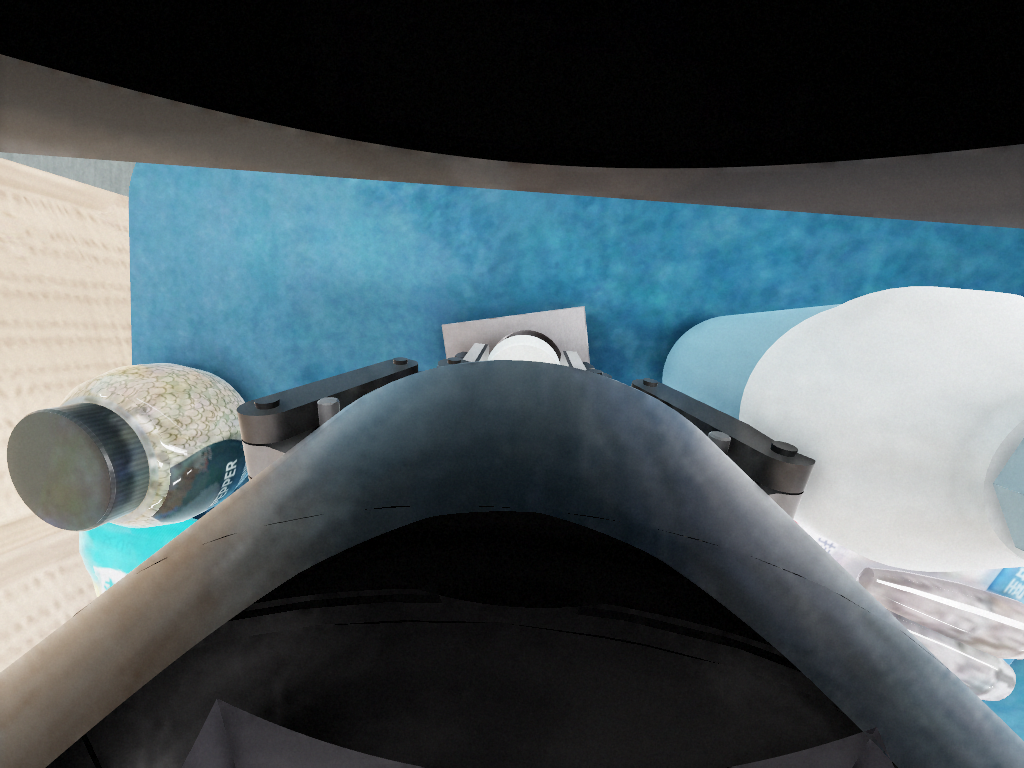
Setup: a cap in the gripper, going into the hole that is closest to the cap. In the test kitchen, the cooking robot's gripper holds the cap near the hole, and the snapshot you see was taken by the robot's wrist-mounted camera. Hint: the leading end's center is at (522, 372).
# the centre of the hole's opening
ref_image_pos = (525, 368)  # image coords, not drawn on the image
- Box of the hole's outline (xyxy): [489, 330, 563, 404]
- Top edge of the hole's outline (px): (526, 330)
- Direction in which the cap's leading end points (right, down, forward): [0.03, -0.32, 0.95]
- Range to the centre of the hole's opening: 18.7 cm
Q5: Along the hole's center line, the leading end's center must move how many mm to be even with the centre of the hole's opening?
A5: Unclear from nearly end-on: roughly 8 to 28 mm. A look from the side would help.
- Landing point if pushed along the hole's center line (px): (525, 369)
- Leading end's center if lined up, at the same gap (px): (523, 371)
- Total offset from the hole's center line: 0.5 mm
